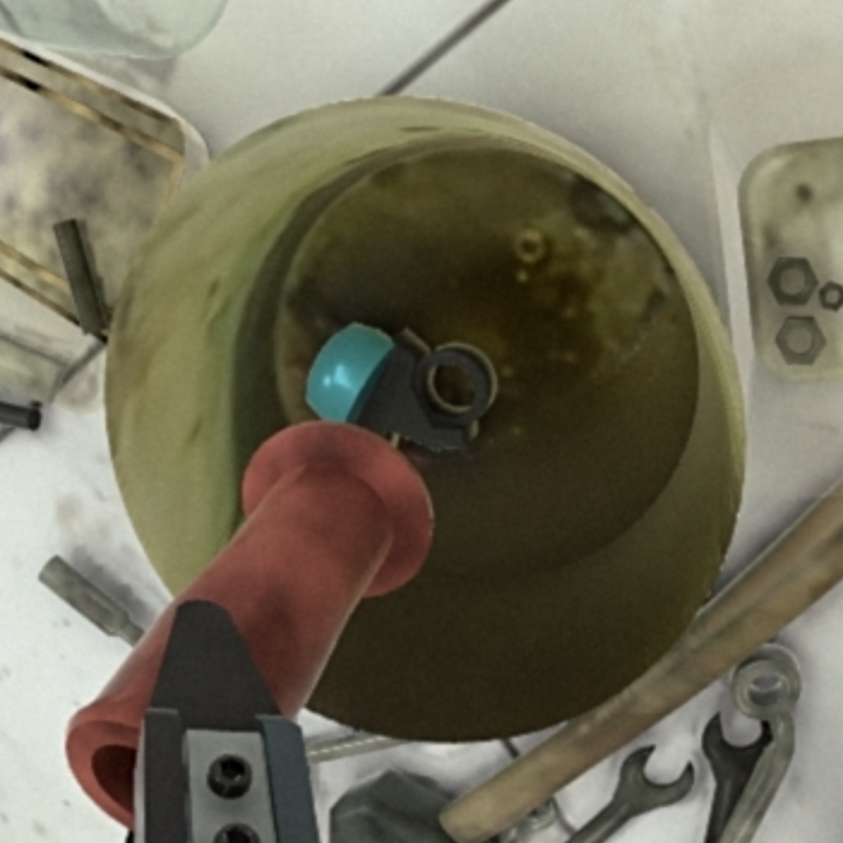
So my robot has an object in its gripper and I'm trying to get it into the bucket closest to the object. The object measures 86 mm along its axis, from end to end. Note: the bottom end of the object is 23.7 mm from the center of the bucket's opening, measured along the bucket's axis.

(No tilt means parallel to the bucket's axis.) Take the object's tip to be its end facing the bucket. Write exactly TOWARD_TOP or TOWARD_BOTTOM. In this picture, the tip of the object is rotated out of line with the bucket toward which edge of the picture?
TOWARD_TOP

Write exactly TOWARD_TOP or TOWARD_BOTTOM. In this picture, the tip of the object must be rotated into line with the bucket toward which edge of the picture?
TOWARD_BOTTOM

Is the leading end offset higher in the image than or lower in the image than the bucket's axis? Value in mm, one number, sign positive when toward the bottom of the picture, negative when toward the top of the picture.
6

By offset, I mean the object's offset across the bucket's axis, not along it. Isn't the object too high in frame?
No

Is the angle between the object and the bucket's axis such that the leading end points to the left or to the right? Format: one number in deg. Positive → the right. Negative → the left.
-2.7

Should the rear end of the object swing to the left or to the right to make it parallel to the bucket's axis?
left

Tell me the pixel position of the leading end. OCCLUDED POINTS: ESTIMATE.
[339, 508]

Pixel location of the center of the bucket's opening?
[390, 451]

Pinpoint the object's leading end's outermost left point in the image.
[249, 494]

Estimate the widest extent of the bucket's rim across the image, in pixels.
662

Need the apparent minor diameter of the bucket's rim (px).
603

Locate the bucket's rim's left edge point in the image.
[108, 407]

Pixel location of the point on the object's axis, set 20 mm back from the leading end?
[305, 557]

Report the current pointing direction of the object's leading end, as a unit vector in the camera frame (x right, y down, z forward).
[0.38, -0.32, 0.87]

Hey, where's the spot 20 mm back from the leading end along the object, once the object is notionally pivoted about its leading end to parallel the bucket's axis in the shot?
[300, 543]

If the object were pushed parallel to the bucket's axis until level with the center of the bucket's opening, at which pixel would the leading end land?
[377, 473]

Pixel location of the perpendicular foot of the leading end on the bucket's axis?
[353, 484]
